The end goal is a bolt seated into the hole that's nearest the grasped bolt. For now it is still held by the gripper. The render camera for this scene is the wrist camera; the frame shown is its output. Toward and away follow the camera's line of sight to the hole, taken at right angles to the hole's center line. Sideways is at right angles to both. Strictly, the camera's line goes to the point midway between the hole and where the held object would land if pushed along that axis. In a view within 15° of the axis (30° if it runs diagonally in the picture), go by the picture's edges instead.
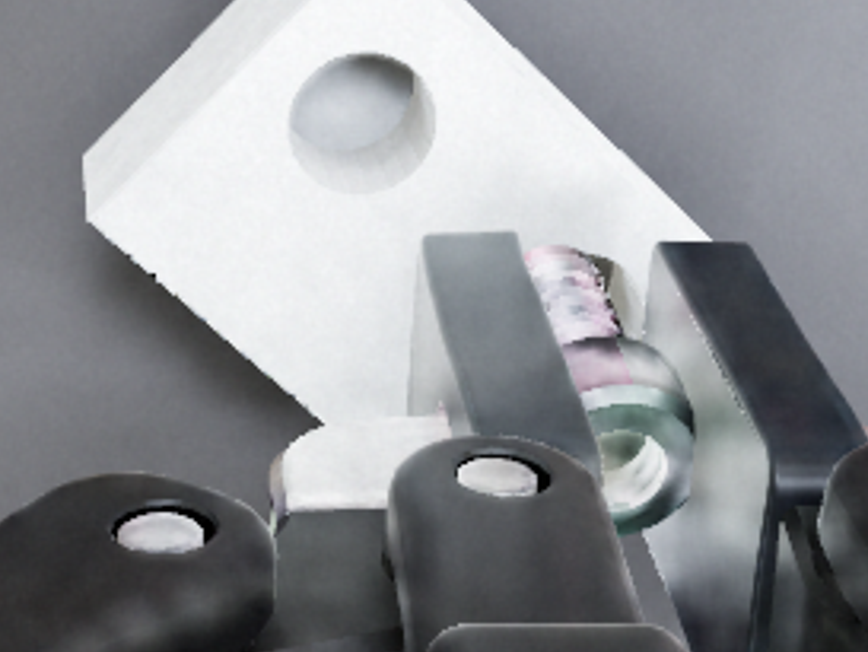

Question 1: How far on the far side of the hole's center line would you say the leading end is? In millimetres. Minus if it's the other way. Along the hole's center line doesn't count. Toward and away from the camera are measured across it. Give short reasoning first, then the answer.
Leading end at (549, 289), hole at (574, 320)
Gap along the axis ≈ 5.4 mm
Pushed straight in, it lands at (535, 263)
Its miss has a component of 69.0 px nearer to the camera
Scale that way ≈ 11.41 px/mm
Offset = 69.0 / 11.41 = 6.0 mm
Answer: -6.0
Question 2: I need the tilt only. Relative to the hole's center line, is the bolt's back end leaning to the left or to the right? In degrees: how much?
Left, 5°
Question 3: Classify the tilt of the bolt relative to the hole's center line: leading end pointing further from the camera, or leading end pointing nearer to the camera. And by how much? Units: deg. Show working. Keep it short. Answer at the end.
Leading end at (549, 289)
20 mm back along its center line: (605, 441)
If it were straight, that would be at (613, 401)
The difference has a component of 33.2 px further from the camera
At about 12.84 px/mm, that's 33.2 / 12.84 = 2.6 mm
Its back end leans asin(2.6 / 20) = 7° that way, so its leading end points nearer to the camera
Answer: Nearer, 7°
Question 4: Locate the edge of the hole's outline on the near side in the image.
(541, 263)
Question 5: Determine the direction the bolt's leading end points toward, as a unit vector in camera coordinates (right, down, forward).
[-0.06, -0.52, 0.85]
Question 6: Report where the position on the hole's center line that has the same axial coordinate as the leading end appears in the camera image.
(589, 347)
